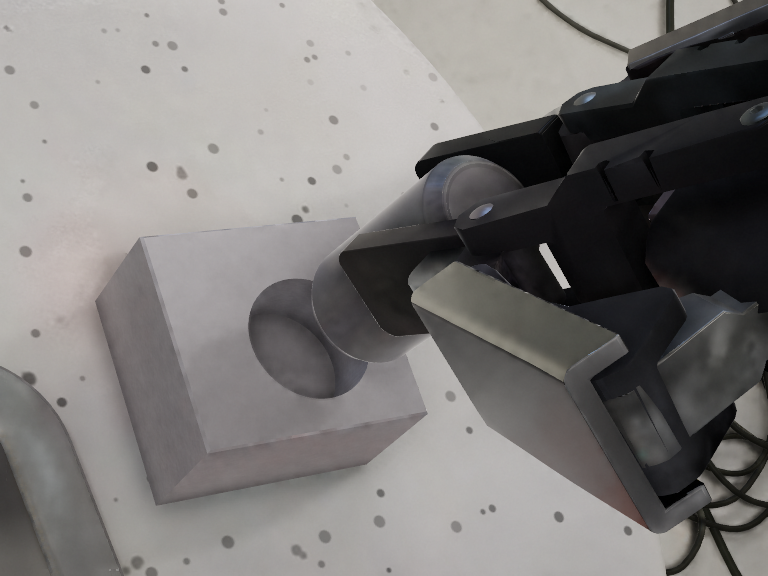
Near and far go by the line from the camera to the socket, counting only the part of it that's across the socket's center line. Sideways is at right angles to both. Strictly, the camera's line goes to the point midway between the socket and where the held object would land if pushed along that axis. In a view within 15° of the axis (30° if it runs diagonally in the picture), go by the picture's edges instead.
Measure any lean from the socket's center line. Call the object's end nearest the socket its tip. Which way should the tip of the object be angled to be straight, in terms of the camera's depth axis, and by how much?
Toward the camera, 1.7°

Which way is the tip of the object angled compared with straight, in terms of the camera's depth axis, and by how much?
Away from the camera, 1.7°

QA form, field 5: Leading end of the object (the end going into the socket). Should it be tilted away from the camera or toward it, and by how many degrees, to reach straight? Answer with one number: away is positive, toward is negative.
-1.7°

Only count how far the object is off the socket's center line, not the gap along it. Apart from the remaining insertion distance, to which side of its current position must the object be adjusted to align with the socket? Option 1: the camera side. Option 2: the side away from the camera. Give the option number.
1

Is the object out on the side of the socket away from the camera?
Yes

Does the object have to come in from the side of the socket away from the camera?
Yes

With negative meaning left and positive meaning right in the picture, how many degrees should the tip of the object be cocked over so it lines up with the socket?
5.1°

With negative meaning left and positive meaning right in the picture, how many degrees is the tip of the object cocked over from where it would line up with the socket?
-5.1°

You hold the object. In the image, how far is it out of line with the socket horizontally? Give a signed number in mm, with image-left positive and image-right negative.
-3.6 mm
